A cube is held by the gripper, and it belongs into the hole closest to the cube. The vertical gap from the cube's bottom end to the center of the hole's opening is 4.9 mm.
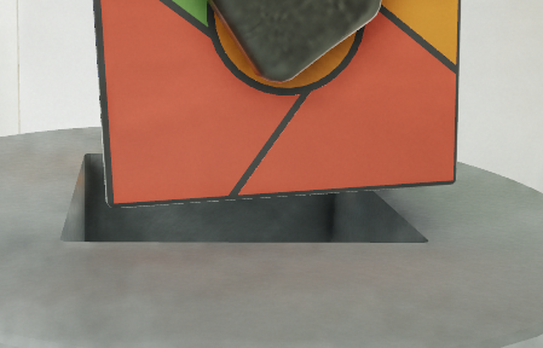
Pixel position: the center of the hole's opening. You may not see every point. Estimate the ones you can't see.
(230, 190)
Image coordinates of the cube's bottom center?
(257, 165)
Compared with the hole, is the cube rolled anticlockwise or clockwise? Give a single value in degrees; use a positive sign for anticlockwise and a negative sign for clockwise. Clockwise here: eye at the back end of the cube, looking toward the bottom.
+2
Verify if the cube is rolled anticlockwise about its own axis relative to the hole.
Yes
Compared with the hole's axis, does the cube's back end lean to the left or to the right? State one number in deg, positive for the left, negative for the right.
+5
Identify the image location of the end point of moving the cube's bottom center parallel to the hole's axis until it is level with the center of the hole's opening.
(255, 189)
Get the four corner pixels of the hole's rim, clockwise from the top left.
(84, 153), (337, 158), (431, 242), (59, 242)
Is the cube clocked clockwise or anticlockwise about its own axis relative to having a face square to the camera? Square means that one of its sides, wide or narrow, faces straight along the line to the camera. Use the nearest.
Anticlockwise
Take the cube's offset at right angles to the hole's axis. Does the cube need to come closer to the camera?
Yes.
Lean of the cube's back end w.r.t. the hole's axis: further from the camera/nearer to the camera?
Further
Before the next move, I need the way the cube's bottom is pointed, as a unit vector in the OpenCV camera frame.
[0.02, 0.98, 0.19]
